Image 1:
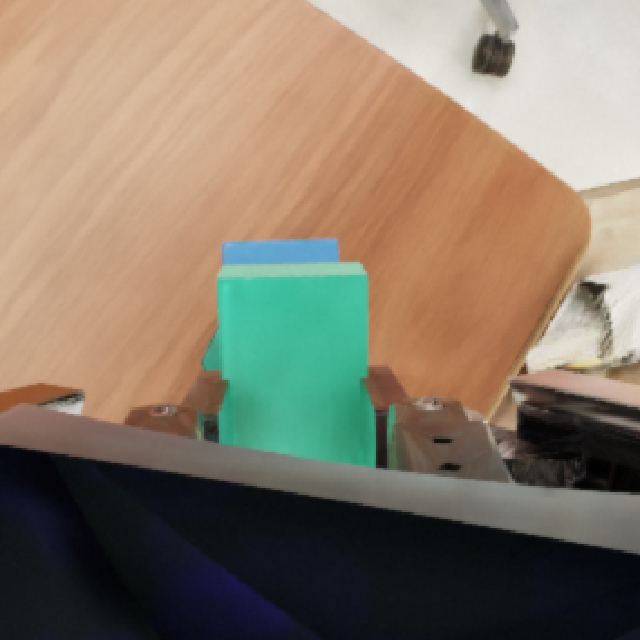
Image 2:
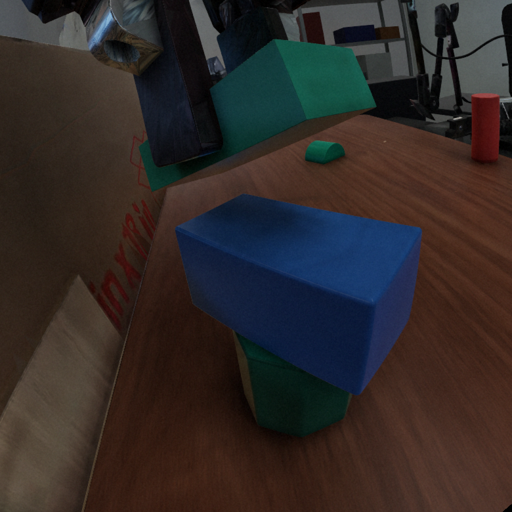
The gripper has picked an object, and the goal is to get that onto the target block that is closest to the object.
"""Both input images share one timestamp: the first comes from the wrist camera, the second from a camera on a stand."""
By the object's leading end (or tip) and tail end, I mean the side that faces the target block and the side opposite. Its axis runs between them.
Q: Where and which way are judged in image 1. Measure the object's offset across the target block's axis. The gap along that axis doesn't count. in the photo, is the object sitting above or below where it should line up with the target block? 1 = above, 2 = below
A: 2

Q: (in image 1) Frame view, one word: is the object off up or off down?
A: down

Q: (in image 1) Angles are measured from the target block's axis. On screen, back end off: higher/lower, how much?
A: Lower, 21.3°

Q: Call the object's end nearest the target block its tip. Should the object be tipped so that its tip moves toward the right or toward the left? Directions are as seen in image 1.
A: Its tip should move toward the left.

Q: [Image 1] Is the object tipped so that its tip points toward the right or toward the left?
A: Its tip points toward the right.

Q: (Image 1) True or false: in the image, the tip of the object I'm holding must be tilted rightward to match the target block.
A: False
